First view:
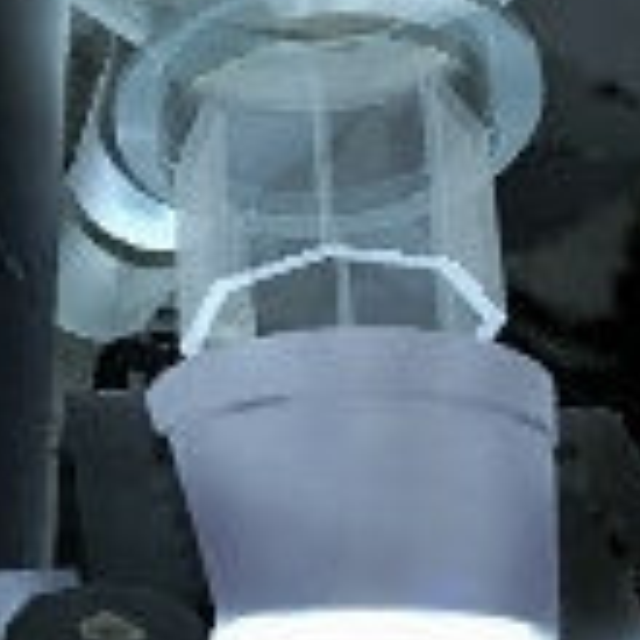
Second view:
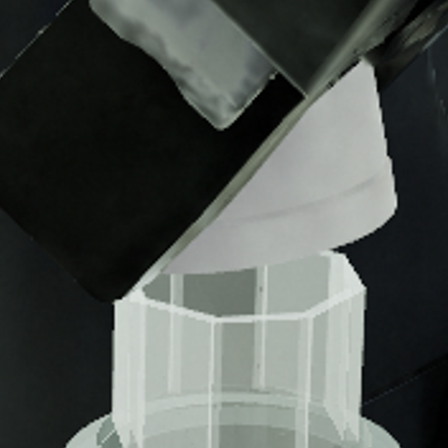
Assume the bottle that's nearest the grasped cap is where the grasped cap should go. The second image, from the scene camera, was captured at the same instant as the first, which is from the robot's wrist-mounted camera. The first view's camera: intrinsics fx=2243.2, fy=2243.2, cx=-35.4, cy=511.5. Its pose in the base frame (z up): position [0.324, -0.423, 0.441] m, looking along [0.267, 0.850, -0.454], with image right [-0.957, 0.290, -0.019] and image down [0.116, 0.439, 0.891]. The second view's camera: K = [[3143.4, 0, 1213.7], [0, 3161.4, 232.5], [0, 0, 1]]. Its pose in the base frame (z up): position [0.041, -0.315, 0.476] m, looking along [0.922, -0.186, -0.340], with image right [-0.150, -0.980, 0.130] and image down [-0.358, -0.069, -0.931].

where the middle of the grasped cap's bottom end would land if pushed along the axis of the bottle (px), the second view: (243, 277)

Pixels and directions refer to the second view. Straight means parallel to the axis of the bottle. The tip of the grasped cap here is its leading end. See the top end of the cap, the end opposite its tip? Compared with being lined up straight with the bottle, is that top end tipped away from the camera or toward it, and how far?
Away from the camera, 5 degrees.

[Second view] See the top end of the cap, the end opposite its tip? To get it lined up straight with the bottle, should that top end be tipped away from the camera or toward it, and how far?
Toward the camera, 5 degrees.
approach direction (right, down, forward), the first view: [0.02, -0.89, 0.45]
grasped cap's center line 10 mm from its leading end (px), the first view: (350, 528)
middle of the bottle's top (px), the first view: (340, 334)
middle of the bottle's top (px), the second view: (240, 276)
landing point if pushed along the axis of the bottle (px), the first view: (343, 332)
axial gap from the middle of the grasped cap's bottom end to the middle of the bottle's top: 5.4 mm
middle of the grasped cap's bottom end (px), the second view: (245, 226)
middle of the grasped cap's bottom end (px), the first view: (347, 395)
